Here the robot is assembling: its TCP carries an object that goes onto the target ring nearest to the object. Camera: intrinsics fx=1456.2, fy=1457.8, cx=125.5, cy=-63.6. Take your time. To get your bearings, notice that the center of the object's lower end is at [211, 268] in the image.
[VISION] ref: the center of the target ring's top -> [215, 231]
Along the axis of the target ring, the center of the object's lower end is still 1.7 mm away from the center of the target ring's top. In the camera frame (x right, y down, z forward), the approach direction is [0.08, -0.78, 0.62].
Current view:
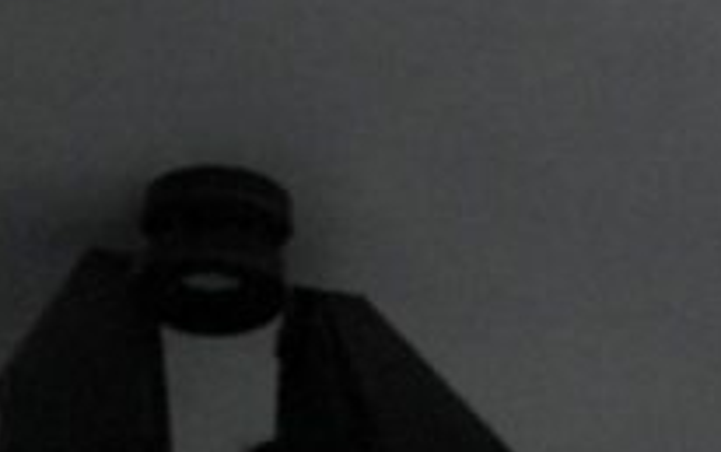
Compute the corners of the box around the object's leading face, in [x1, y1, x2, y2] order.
[134, 224, 288, 308]

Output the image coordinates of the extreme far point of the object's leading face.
[209, 308]

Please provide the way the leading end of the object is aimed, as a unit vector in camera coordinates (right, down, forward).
[0.06, -0.71, 0.71]

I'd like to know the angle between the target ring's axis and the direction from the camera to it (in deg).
63.1°

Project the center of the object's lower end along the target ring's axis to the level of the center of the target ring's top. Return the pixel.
[212, 242]

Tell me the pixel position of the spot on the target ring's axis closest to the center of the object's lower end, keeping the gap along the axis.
[214, 256]

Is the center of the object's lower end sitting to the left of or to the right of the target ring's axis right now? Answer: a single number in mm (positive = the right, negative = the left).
-0.2

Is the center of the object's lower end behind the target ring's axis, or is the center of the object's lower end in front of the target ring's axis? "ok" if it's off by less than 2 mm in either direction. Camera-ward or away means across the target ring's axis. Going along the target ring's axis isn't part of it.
ok

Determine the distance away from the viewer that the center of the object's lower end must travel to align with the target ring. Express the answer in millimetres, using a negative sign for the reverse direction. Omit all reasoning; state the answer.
-1.6

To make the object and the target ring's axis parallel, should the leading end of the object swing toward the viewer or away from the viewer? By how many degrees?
Toward, 6.8°

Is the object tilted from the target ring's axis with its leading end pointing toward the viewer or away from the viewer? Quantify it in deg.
Away, 6.8°
